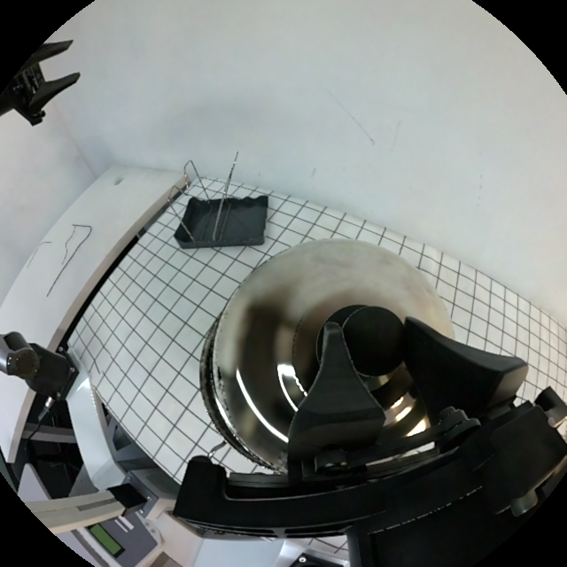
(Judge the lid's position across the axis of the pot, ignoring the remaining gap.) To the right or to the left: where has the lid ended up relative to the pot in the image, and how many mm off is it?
To the right, 30.0 mm
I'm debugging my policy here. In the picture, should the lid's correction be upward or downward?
Upward
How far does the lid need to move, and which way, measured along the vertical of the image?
2.8 mm toward the top
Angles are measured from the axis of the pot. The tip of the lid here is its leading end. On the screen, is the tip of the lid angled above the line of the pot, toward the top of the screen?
Yes
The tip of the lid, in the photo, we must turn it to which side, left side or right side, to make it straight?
right
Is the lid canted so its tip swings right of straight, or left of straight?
Left
